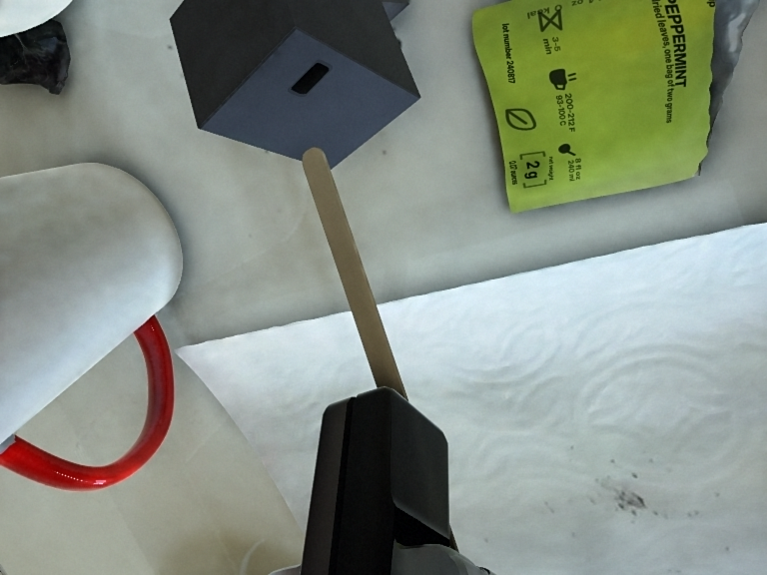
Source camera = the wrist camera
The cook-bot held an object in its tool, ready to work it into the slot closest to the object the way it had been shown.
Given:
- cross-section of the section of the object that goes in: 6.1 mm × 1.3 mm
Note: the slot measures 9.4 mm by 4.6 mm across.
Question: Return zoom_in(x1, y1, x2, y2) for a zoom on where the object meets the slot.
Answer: zoom_in(170, 60, 430, 320)
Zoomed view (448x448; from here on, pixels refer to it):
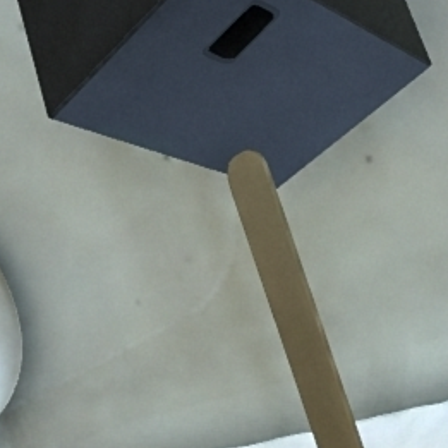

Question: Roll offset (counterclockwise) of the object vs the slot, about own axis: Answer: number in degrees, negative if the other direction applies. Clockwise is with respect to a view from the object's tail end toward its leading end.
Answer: -2.5

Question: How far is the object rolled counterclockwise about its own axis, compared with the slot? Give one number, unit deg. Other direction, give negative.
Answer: -2.5

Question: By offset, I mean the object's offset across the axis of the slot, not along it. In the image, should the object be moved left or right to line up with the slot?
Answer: Right

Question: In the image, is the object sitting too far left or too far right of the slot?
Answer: Left

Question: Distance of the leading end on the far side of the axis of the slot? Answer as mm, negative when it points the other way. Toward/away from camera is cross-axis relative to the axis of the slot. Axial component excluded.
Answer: -2

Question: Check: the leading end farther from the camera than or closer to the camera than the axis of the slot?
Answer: Closer

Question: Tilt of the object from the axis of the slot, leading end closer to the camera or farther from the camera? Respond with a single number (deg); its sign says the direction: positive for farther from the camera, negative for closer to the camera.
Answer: -10.5

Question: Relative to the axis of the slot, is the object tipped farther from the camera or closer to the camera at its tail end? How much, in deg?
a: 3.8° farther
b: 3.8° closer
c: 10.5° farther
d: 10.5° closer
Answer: c
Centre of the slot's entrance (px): (242, 33)
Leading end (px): (241, 154)
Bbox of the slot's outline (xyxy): [208, 4, 273, 58]
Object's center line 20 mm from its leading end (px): (292, 308)
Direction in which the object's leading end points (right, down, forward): [-0.32, -0.94, 0.12]
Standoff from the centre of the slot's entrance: 18 mm
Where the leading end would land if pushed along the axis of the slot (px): (202, 36)
